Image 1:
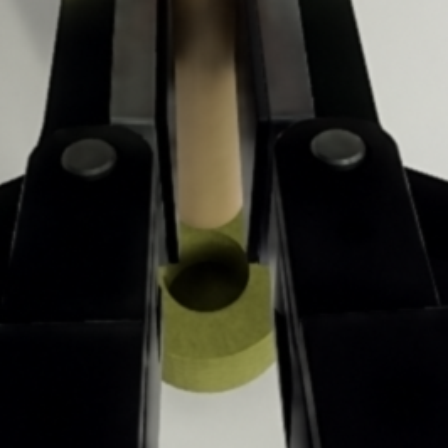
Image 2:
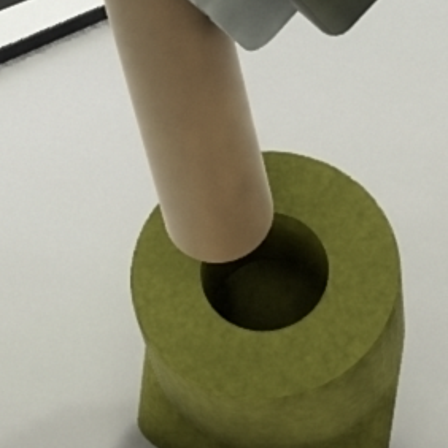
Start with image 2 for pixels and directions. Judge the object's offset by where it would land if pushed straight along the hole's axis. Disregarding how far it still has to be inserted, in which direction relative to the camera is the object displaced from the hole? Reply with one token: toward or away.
toward
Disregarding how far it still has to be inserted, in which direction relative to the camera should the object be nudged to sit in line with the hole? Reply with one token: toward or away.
away
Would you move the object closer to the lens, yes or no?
No
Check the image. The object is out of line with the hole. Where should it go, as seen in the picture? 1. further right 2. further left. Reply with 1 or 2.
1
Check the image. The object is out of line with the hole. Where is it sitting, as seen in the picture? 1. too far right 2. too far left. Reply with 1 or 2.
2
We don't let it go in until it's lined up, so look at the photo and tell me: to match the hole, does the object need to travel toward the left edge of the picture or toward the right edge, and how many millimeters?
Toward the right edge, 4.0 mm
